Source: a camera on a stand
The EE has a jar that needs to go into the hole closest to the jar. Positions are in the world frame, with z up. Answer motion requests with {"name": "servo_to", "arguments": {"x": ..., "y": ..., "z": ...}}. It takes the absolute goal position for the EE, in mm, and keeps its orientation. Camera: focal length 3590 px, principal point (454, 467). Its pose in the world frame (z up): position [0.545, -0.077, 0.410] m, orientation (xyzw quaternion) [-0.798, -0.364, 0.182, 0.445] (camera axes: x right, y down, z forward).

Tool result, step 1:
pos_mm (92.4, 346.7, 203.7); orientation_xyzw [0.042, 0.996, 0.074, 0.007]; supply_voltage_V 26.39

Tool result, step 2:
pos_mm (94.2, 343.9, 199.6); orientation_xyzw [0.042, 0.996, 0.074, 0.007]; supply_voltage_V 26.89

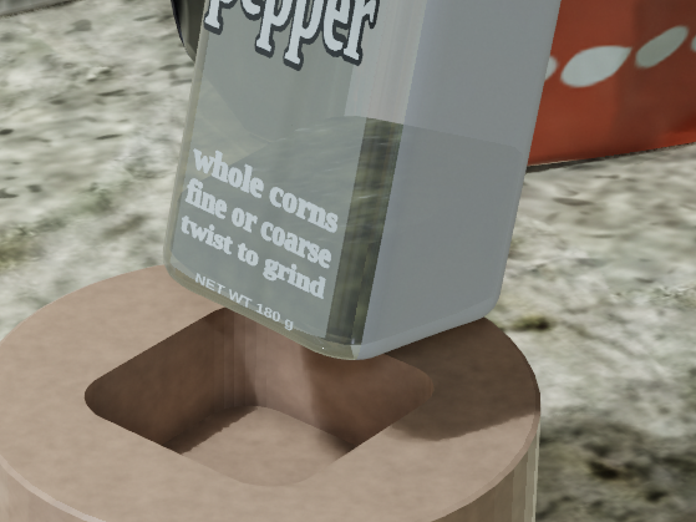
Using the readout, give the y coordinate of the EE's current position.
343.9

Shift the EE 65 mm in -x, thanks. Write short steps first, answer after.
Now at (94.2, 343.9, 199.6)
Move by (-65.0, 0.0, 0.0)
x: 94.2 - 65.0 = 29.2
y: 343.9 + 0.0 = 343.9
z: 199.6 + 0.0 = 199.6
Final answer: {"name": "servo_to", "arguments": {"x": 29.2, "y": 343.9, "z": 199.6}}

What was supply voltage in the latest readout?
26.89 V

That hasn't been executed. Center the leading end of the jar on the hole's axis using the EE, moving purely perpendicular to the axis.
{"name": "servo_to", "arguments": {"x": 90.6, "y": 330.2, "z": 199.6}}
